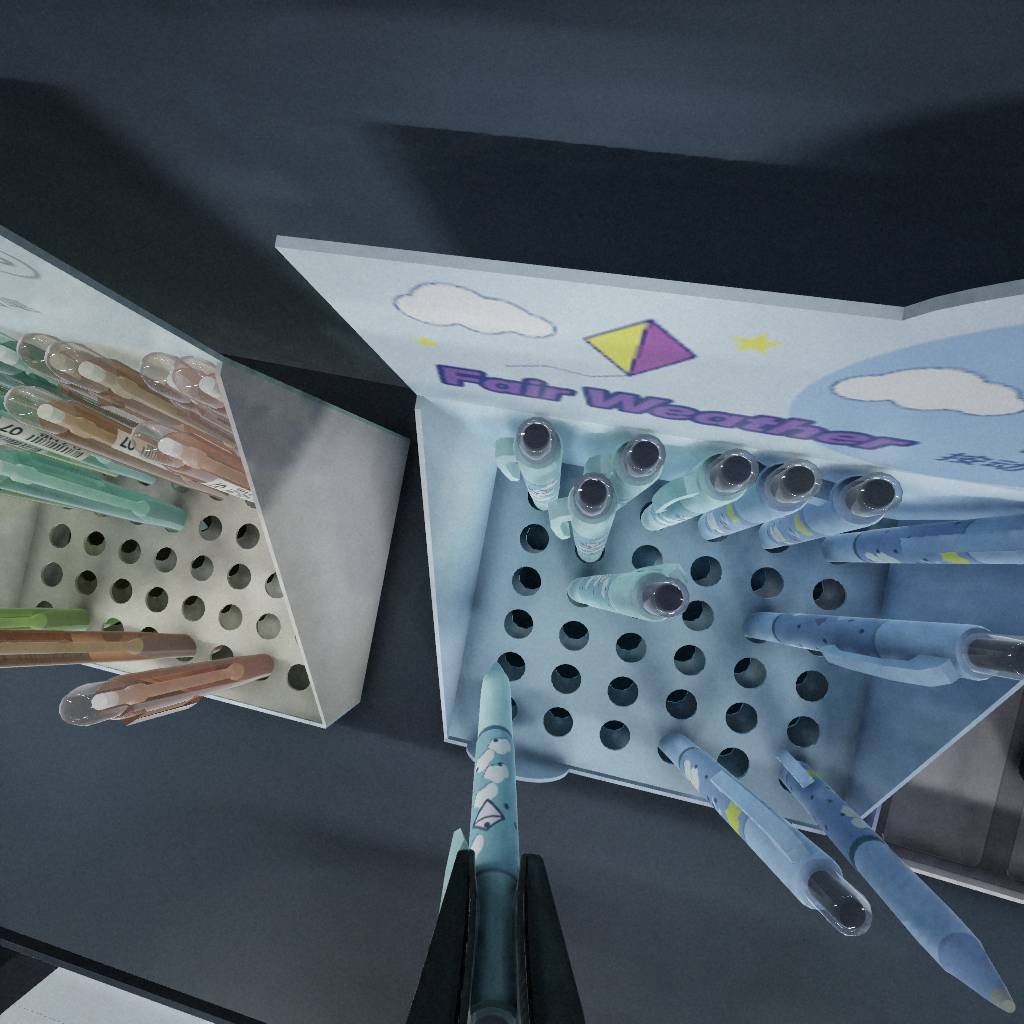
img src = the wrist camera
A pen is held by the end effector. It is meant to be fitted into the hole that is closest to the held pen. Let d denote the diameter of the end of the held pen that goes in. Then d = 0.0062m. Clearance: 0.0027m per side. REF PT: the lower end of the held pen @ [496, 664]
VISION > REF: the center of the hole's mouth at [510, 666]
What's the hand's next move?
Swing the pen's rear end 10° left and 12° up in the image, pivoting on its leading end. Shift the pen 4 mm right and 3 mm down in the image. Then guide it straight in.
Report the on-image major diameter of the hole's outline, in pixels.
30
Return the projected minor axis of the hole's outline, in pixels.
29
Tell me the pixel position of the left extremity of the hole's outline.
[496, 666]
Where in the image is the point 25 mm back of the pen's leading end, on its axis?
[495, 698]
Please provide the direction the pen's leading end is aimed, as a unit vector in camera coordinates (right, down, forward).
[-0.02, -0.19, 0.98]
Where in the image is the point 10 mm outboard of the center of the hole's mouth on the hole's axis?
[506, 673]
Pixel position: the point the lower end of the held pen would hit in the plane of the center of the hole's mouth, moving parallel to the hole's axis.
[501, 658]
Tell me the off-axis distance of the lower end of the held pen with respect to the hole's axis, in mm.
5
